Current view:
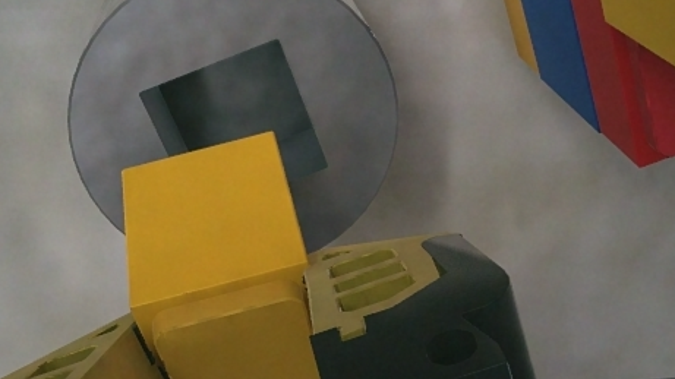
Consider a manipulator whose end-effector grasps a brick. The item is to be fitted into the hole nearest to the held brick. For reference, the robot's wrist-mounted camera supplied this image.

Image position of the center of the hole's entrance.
(236, 131)
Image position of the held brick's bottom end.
(216, 206)
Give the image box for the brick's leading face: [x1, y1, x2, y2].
[121, 130, 300, 274]
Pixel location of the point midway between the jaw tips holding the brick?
(238, 303)
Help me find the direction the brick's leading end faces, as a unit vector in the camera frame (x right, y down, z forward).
[-0.18, -0.66, 0.73]
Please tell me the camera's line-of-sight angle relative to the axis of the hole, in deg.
21 deg
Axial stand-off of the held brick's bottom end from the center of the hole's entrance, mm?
13.1 mm
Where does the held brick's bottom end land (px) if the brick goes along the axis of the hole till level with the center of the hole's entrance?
(215, 181)
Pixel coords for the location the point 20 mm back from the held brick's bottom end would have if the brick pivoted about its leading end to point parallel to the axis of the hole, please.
(217, 251)
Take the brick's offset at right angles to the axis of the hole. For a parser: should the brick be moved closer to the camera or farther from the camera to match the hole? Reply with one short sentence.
It should be moved closer to the camera.
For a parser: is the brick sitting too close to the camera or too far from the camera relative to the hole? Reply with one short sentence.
It is too far from the camera.
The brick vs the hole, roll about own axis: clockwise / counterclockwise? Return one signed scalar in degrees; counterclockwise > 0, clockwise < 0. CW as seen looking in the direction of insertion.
-8
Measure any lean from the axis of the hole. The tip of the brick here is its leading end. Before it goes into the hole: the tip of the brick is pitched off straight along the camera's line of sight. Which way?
Toward the lens
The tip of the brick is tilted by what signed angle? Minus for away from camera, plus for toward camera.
+15°
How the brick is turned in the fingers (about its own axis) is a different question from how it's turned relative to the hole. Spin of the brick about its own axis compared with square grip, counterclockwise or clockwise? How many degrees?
clockwise, 7 deg
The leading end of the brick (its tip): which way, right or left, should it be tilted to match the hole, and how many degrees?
Right, 5°
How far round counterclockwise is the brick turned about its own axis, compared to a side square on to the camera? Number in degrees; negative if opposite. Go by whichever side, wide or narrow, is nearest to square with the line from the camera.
7
